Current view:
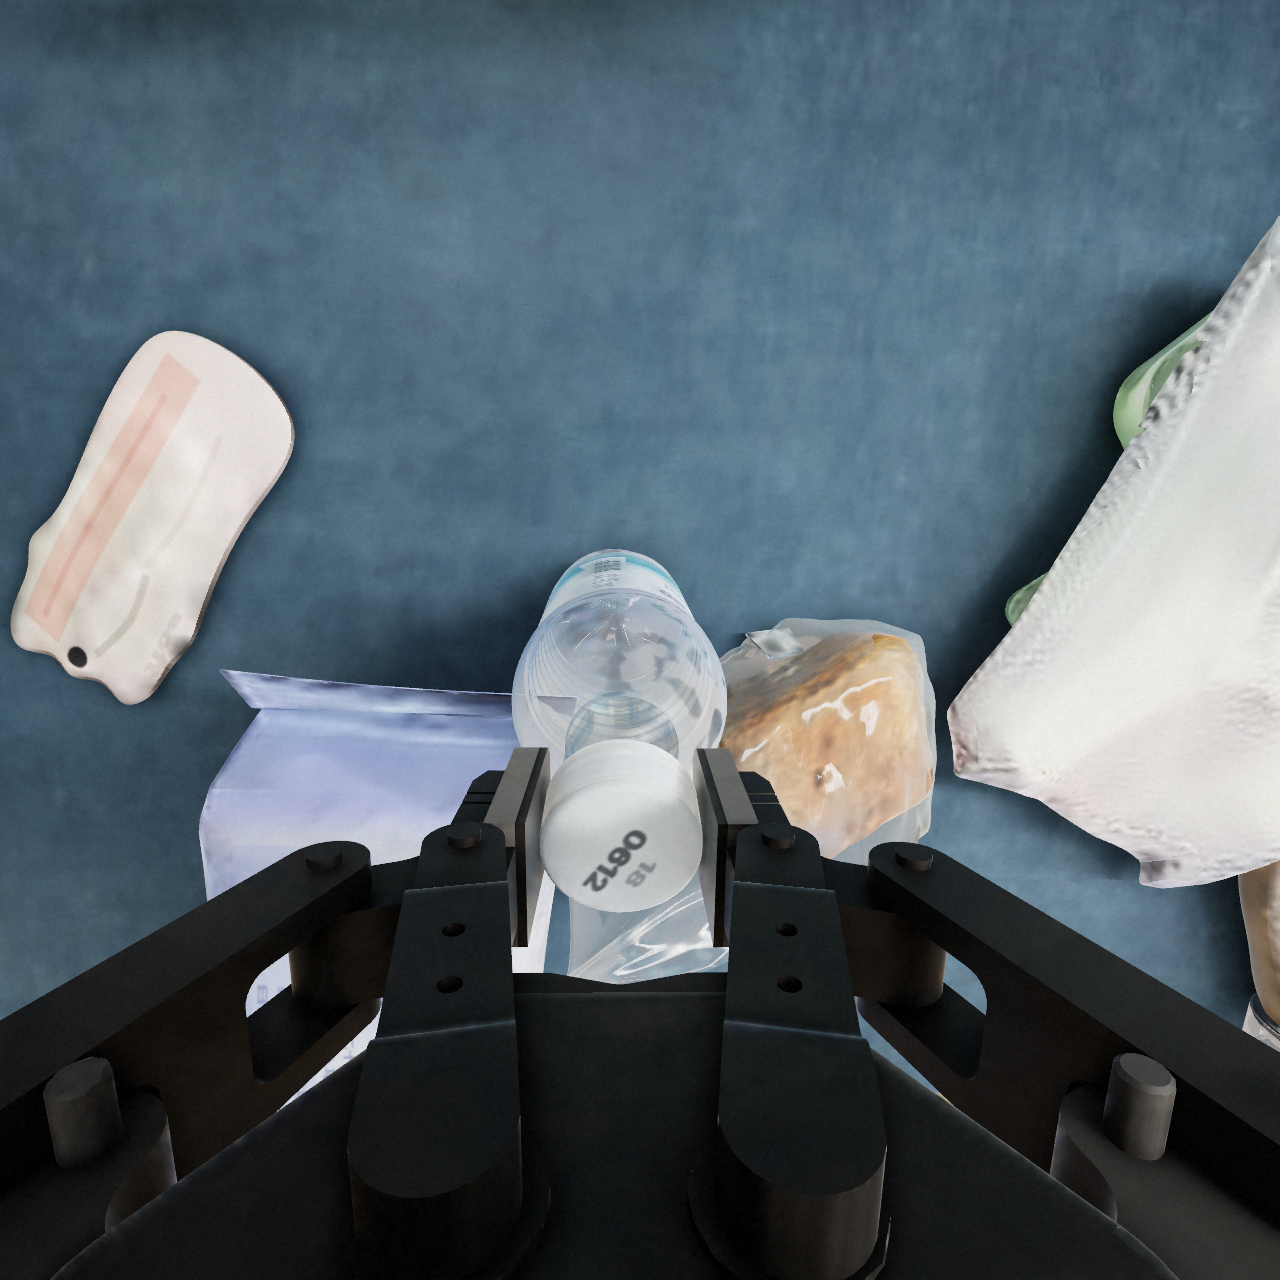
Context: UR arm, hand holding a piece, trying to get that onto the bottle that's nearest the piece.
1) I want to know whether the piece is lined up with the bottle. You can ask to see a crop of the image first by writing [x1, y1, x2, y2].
[530, 680, 760, 910]
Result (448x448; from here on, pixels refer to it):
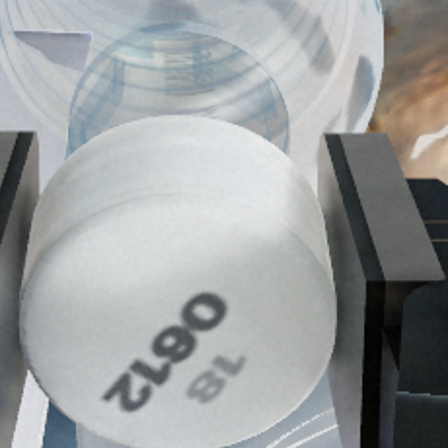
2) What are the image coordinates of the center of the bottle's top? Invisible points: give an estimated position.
[180, 182]
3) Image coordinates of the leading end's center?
[178, 235]
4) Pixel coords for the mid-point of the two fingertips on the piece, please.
[178, 243]
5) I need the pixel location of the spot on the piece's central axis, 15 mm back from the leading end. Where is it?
[178, 328]
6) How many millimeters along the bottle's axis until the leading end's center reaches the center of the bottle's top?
5.7 mm
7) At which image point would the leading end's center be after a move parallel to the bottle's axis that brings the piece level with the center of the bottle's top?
[177, 211]
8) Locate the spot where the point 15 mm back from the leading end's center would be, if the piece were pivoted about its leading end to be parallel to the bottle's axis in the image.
[180, 307]
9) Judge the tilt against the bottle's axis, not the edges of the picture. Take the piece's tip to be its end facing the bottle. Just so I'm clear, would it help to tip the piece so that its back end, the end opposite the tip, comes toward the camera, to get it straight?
Yes
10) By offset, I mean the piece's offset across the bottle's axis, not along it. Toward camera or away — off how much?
3.4 mm away from the camera.
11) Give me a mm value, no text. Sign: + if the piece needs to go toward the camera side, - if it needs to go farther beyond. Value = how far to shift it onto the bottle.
3.4
